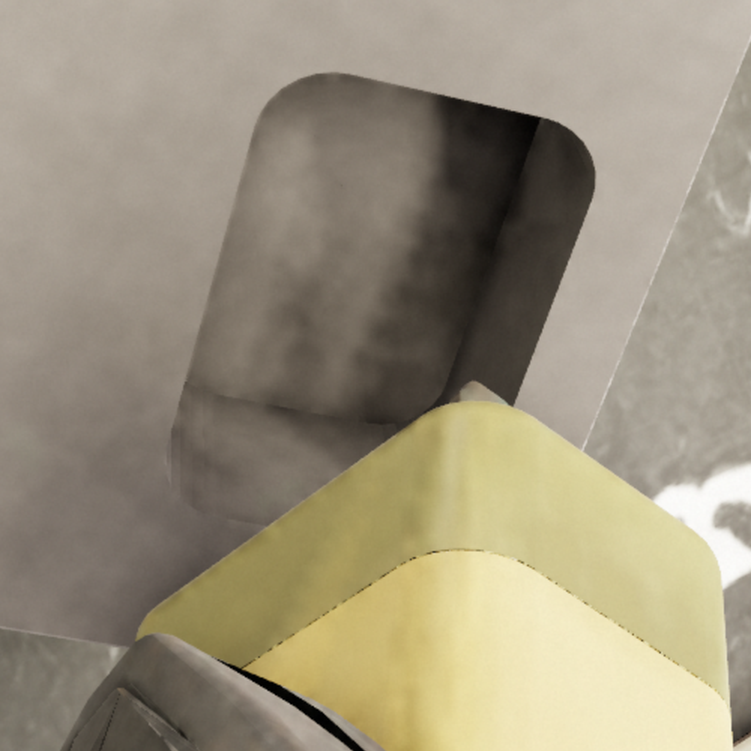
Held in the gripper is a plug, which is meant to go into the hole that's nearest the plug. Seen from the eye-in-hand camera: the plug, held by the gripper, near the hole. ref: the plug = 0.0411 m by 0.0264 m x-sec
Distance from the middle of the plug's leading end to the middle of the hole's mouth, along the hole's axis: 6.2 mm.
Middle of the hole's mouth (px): (372,329)
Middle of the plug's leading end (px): (430,433)
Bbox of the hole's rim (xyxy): [150, 57, 617, 559]
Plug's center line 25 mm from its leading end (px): (406,692)
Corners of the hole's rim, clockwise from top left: (273,57), (617,134), (455,559), (150,505)
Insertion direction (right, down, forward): [-0.06, -0.50, 0.87]
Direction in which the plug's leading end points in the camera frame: [0.13, -0.67, 0.73]
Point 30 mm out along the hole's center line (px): (414,558)
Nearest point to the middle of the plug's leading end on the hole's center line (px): (379,369)
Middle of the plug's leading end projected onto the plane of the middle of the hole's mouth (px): (421,391)
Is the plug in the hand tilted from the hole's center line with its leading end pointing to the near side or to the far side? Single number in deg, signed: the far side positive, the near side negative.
-11
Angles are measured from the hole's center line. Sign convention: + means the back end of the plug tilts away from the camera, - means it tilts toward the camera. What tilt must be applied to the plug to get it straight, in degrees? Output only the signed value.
-11
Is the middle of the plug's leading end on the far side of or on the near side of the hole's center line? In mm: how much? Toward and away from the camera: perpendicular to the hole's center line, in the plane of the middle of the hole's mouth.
Far side, 6.9 mm
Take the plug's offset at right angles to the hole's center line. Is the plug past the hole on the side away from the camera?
Yes
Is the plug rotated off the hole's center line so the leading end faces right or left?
Right
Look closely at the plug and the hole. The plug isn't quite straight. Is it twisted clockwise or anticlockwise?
clockwise
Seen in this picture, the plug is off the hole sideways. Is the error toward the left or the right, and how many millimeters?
Toward the right, 3.0 mm
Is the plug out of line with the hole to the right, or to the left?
right
